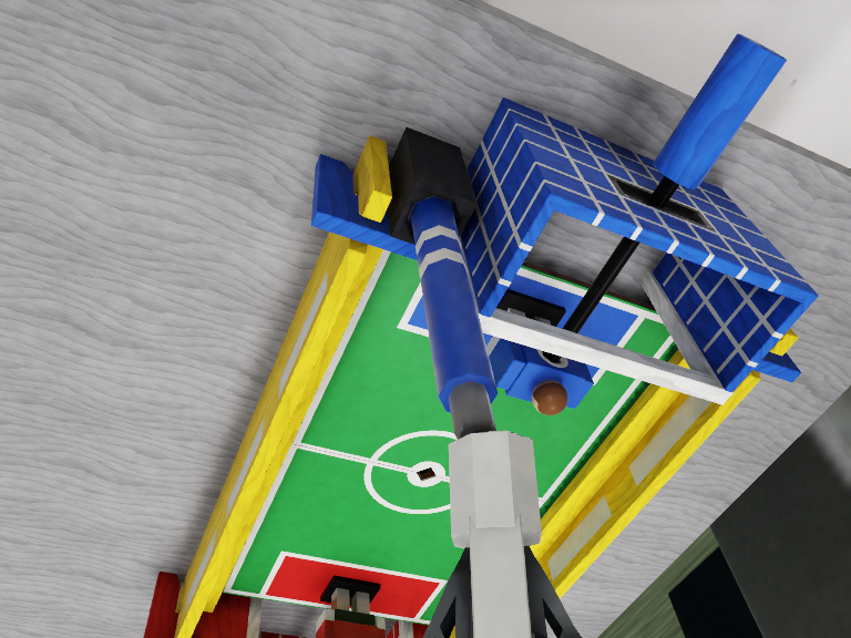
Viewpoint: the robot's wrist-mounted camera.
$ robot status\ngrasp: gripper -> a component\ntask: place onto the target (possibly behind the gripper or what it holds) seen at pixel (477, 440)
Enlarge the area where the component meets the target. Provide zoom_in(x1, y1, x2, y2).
zoom_in(370, 390, 610, 630)
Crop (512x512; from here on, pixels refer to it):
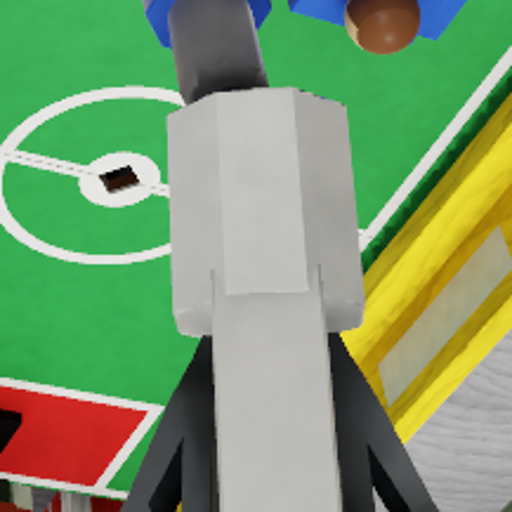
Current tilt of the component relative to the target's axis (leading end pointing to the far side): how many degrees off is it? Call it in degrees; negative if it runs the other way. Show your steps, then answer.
If it were straight, the component would be seen about 48° from end-on
It's seen about 69° from end-on
Its rear end leans 69 - 48 = 21° to the far side, so its leading end points to the near side
So: -21
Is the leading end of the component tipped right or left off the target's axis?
right
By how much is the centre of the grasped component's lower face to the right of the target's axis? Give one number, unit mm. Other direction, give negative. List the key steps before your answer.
Leading end at (256,121), target at (228,108)
Gap along the axis ≈ 3.6 mm
Pushed straight on, it lands at (250,92)
Its miss has a component of 25.3 px right
Scale that way ≈ 10.72 px/mm
Offset = 25.3 / 10.72 = 2.4 mm
So: 2.4
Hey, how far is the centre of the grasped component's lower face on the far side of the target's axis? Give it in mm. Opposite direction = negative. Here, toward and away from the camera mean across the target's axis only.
-1.5
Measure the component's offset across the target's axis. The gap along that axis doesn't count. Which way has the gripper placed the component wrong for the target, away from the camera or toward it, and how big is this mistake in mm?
Toward the camera, 1.5 mm.
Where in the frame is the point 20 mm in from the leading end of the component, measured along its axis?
(271,345)
